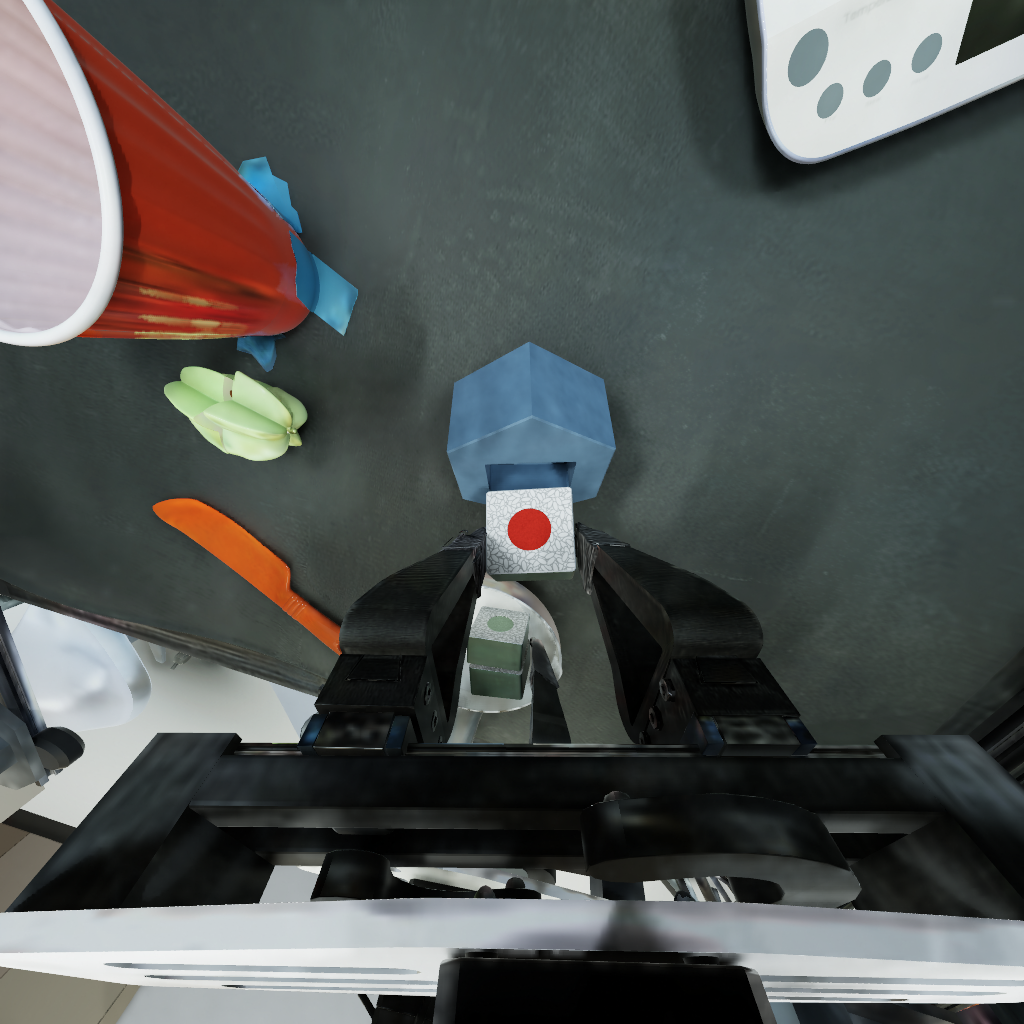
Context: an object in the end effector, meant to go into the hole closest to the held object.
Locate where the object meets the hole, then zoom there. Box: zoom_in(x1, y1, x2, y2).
zoom_in(440, 400, 610, 570)
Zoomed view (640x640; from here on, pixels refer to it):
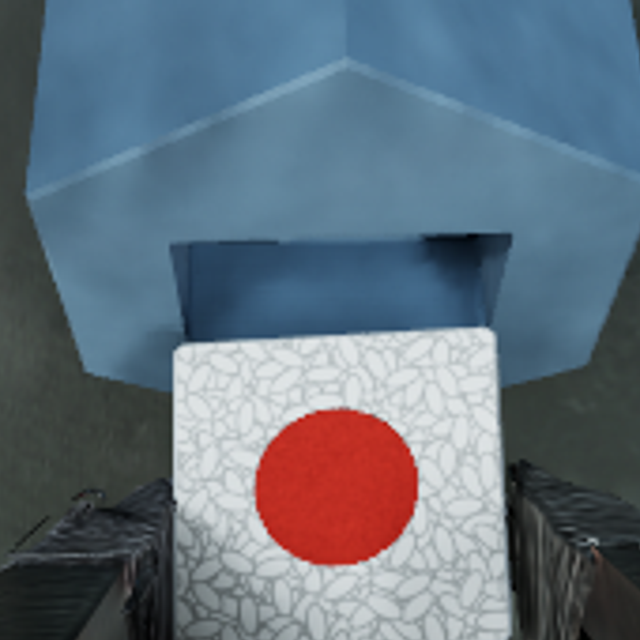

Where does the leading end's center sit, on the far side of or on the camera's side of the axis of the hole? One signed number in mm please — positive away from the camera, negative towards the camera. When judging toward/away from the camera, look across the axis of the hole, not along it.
5.2

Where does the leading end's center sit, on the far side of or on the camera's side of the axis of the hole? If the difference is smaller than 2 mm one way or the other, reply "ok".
far side

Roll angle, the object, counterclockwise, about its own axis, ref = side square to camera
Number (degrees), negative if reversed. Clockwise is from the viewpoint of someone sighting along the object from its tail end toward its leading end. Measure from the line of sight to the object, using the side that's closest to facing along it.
4

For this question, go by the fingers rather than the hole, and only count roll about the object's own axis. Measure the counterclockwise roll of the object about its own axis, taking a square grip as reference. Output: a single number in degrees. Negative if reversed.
6

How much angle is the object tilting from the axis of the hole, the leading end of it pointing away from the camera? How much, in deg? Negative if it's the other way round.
-6

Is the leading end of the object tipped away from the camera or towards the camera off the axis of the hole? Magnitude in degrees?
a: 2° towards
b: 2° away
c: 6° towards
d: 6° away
c

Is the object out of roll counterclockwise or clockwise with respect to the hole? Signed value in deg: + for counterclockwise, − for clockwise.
5

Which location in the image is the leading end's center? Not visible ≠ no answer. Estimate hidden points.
(338, 369)

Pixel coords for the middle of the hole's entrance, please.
(338, 292)

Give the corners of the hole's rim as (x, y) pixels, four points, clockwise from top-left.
(167, 239), (514, 233), (487, 339), (186, 344)

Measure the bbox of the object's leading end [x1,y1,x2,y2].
[171, 324, 496, 407]

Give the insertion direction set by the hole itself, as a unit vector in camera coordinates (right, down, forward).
[0.00, -0.89, 0.45]

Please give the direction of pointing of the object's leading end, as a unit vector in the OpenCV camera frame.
[0.00, -0.94, 0.35]

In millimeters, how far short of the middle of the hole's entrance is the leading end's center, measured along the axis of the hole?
8.0 mm

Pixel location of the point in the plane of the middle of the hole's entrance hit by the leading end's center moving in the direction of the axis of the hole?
(336, 314)

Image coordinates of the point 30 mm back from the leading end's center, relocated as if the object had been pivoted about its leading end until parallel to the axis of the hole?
(344, 600)
